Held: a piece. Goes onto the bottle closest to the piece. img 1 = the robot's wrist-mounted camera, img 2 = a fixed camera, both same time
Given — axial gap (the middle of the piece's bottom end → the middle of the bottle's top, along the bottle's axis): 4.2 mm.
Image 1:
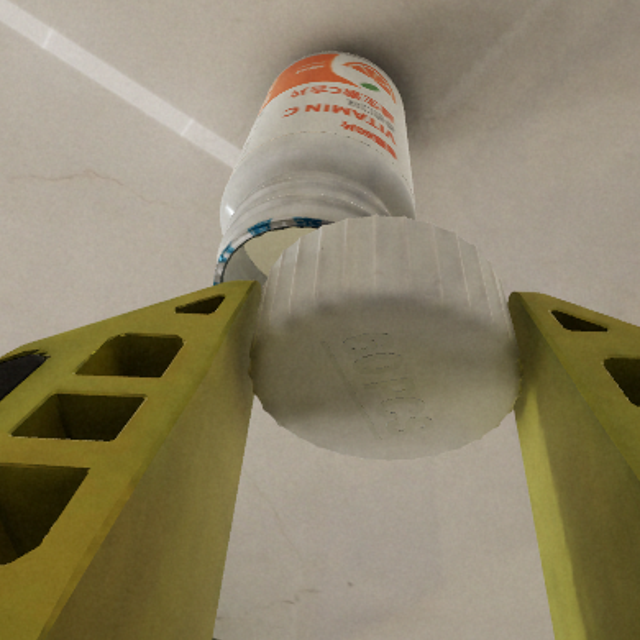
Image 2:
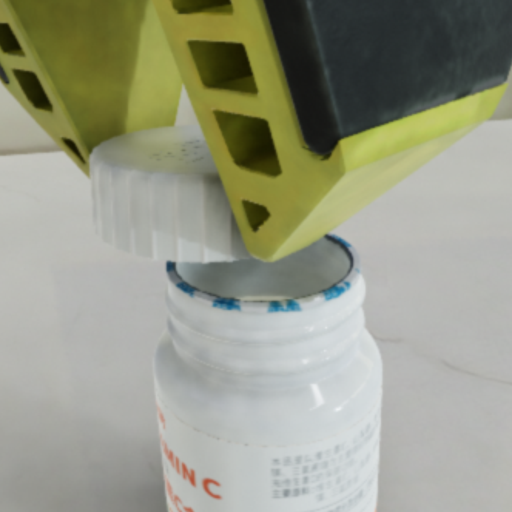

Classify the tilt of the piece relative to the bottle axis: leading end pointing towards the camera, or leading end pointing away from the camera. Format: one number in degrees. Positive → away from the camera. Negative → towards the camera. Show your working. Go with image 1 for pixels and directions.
Leading end at (381, 306)
10 mm back along its center line: (382, 357)
If it were straight, that would be at (382, 354)
The difference has a component of 2.5 px away from the camera
At about 4.39 px/mm, that's 2.5 / 4.39 = 0.6 mm
Its back end leans asin(0.6 / 10) = 3° that way, so its leading end points towards the camera
Answer: -3
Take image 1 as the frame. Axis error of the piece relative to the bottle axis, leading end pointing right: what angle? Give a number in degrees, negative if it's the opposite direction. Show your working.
Leading end at (381, 306)
10 mm back along its center line: (382, 357)
If it were straight, that would be at (382, 354)
The difference has a component of 0.8 px right
At about 6.3 px/mm, that's 0.8 / 6.3 = 0.1 mm
Its back end leans asin(0.1 / 10) = 1° that way, so its leading end points left
Answer: -1
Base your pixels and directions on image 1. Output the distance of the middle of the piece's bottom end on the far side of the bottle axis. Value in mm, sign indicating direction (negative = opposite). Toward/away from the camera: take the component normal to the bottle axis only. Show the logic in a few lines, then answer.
Image 1: leading end at (381, 306), bottle at (306, 296)
Image 2: leading end at (200, 221), bottle at (261, 257)
Let g be the gap along the axis, d the offset away from image 1's camera, and s the offset to the right in image 1
s ≈ 13.7 mm
In image 1 it looks -0.3 mm out along the axis: 0.72 g + 0.69 d - 0.06 s = -0.3
In image 2 it looks -11.5 mm across the axis (right is positive): 0.76 d - 0.65 s = -11.5
Solving: g = 4.0 mm, d = -3.4 mm
Answer: -3.4
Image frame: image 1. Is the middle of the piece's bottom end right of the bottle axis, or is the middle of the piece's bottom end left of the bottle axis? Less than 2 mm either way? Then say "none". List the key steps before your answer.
Leading end at (381, 306), bottle at (306, 296)
Gap along the axis ≈ 4.2 mm
Pushed straight on, it lands at (381, 288)
Its miss has a component of 74.3 px right
Scale that way ≈ 5.42 px/mm
Offset = 74.3 / 5.42 = 13.7 mm
Answer: right
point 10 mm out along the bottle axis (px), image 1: (299, 340)
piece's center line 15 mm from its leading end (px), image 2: (199, 146)
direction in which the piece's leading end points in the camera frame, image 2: [0.04, 0.95, 0.30]
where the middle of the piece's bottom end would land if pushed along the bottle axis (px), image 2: (201, 240)
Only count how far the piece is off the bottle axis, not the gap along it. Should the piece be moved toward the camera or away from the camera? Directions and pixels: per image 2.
toward the camera
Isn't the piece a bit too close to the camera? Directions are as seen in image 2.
No
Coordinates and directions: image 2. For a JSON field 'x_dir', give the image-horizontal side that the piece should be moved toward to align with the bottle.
right
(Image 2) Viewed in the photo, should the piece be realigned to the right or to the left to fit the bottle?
Right
